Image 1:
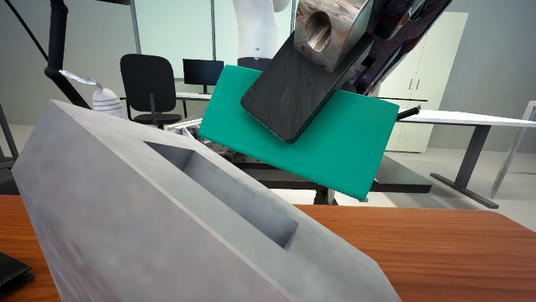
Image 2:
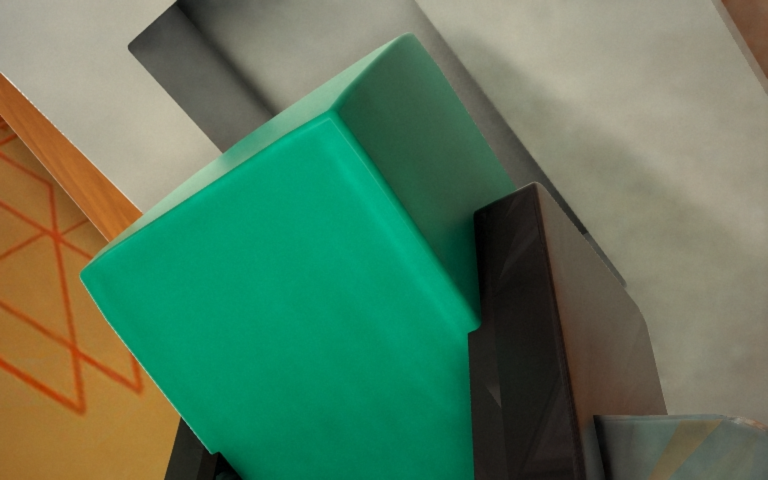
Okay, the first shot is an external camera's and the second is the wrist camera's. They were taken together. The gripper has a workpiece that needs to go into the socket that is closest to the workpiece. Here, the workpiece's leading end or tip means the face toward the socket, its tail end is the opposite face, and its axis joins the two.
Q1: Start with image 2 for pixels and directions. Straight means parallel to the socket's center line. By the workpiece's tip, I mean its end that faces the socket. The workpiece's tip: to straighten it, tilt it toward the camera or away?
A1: Toward, by 7.4°.

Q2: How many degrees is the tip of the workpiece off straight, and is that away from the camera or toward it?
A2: 7.4°, away from the camera

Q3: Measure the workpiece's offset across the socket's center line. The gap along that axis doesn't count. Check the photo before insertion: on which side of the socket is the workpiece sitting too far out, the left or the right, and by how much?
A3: The right, 10.9 mm

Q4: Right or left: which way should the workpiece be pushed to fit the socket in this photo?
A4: It should be pushed to the left.

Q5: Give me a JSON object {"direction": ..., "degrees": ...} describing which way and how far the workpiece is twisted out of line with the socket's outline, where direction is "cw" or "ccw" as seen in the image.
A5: {"direction": "cw", "degrees": 1.9}

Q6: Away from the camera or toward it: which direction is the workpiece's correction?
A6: Toward the camera.

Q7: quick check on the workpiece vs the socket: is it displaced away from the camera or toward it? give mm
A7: away from the camera, 7.5 mm

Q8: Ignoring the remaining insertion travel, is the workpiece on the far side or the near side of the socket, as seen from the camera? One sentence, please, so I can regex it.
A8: It is on the far side.

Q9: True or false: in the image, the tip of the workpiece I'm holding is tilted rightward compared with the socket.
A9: True

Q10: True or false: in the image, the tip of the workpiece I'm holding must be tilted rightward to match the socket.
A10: False

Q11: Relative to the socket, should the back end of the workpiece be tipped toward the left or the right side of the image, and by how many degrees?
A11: Toward the right side, 7.6 degrees
